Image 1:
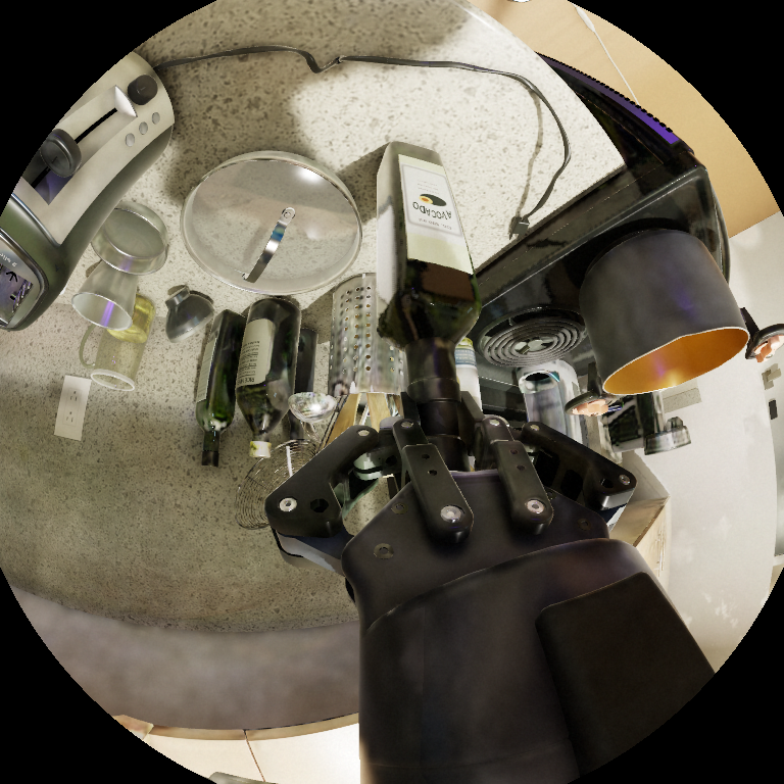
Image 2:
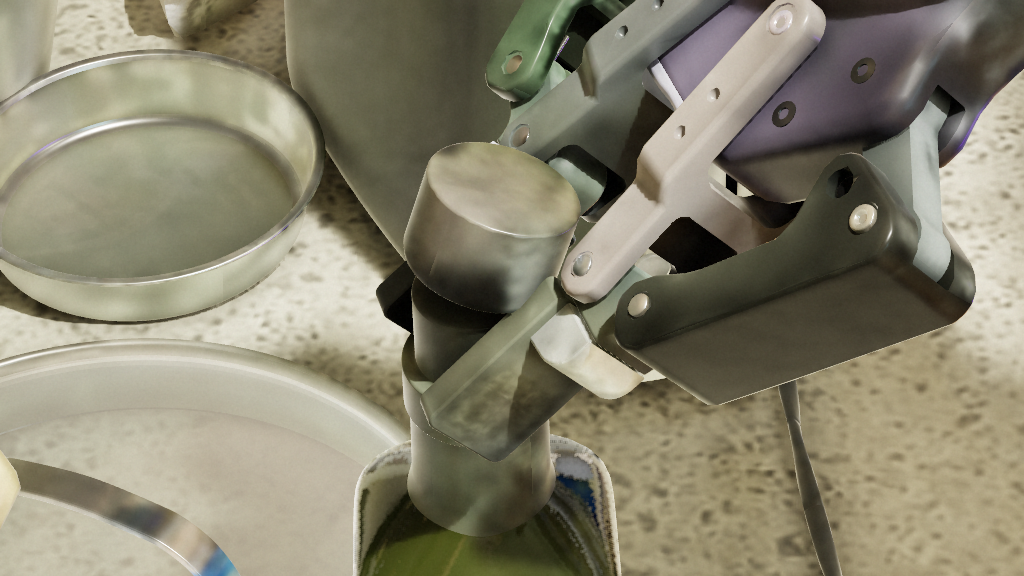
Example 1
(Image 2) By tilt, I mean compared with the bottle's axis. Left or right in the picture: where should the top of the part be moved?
Left
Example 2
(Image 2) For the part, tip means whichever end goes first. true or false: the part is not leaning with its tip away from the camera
true
